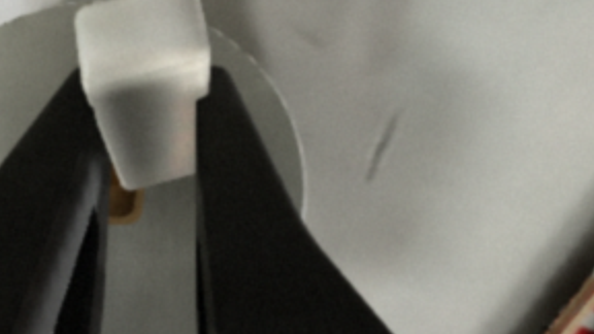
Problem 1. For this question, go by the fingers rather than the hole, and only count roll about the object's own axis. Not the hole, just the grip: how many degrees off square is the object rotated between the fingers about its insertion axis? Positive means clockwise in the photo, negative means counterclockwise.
-11°
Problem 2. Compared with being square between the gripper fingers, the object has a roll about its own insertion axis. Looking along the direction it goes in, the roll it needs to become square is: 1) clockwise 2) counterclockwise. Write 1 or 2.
1
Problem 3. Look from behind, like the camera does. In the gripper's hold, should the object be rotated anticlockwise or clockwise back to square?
It should be rotated clockwise by 11 degrees.
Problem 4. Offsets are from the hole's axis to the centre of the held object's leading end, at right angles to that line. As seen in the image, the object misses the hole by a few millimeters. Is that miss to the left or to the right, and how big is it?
To the right, 8.7 mm
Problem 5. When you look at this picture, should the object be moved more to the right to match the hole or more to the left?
left
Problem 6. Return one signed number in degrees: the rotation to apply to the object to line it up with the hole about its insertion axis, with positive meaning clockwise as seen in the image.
13
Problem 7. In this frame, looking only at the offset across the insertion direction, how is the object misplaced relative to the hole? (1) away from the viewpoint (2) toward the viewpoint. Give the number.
2
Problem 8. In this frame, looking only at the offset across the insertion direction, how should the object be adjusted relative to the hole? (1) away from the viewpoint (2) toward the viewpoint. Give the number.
1
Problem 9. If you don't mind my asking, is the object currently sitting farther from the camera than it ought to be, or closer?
closer
